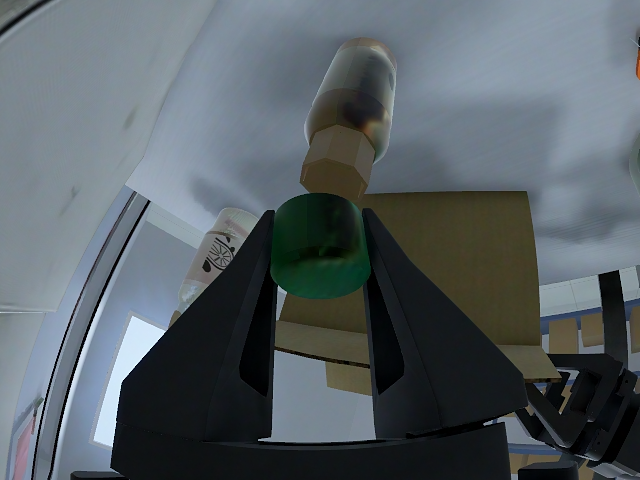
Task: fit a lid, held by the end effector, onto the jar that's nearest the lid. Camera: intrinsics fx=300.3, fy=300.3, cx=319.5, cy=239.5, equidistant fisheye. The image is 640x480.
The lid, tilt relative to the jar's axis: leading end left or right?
Left
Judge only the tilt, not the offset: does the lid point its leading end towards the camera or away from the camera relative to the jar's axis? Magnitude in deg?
Away, 11°
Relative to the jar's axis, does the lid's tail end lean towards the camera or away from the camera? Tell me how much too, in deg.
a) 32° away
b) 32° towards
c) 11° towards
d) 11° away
c
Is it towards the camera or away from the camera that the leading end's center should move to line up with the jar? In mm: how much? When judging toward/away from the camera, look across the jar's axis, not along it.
Towards, 4.1 mm
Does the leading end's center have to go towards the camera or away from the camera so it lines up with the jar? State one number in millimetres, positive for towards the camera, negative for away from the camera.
4.1
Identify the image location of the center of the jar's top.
[332, 184]
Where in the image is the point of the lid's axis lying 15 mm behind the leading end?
[319, 259]
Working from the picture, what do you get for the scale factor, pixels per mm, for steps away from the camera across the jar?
1.7
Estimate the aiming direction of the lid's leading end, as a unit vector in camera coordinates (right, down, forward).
[-0.02, -0.80, 0.60]
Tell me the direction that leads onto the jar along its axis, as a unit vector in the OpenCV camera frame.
[0.25, -0.85, 0.46]
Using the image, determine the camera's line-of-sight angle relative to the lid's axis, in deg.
50°
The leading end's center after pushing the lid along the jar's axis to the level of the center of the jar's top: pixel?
[328, 189]
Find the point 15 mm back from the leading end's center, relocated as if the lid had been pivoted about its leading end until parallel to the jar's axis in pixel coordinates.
[307, 261]
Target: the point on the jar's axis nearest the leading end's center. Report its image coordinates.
[322, 218]
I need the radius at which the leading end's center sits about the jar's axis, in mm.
4.2 mm
